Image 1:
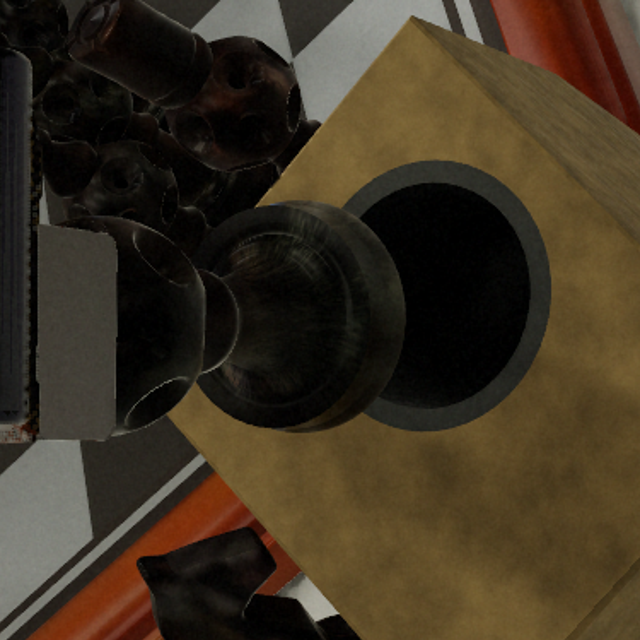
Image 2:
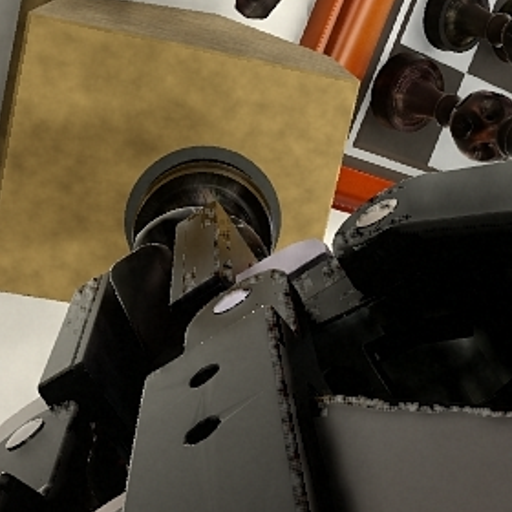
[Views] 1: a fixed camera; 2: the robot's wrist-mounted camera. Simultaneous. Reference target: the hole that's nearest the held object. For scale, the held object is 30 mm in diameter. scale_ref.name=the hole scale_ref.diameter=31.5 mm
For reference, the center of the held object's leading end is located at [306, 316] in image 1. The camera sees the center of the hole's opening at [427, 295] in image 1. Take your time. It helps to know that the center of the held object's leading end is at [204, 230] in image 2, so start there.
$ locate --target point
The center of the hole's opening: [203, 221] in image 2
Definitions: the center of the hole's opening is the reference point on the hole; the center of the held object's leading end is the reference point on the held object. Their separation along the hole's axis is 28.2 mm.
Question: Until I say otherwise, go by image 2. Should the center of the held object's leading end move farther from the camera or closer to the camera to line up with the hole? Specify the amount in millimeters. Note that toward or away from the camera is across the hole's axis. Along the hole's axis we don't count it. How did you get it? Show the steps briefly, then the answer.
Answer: Image 2: leading end at [204, 230], hole at [203, 221]
Image 1: leading end at [306, 316], hole at [427, 295]
Let g be the gap along the axis, d the offset away from image 2's camera, and s the offset to the right in image 2
s ≈ 0.1 mm
In image 2 it looks 1.9 mm out along the axis: 0.28 g + 0.96 d = 1.9
In image 1 it looks 14.8 mm out along the axis: 0.47 g - 0.26 d + 0.85 s = 14.8
Solving: g = 27.9 mm, d = -6.2 mm
Answer: 6.2 mm farther
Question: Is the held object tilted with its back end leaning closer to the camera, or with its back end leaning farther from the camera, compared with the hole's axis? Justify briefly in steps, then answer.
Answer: If it were straight, the held object would be seen about 17° from end-on
It's seen about 13° from end-on
Its back end leans 17 - 13 = 4° closer to the camera, so its leading end points farther from the camera
Answer: closer
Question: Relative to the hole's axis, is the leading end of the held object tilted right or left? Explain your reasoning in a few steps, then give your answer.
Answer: Leading end at [204, 230]
50 mm back along its center line: [192, 297]
If it were straight, that would be at [209, 318]
The difference has a component of 15.5 px left
At about 6.16 px/mm, that's 15.5 / 6.16 = 2.5 mm
Its back end leans asin(2.5 / 50) = 3° that way, so its leading end points right
Answer: right
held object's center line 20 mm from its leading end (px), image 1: [227, 317]
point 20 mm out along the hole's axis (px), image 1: [358, 281]
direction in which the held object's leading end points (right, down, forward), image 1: [0.45, -0.03, 0.89]
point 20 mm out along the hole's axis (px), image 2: [204, 247]
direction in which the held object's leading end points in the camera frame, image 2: [-0.07, -0.11, 0.99]
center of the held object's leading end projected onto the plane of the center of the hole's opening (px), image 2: [202, 197]
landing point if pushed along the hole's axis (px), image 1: [406, 334]
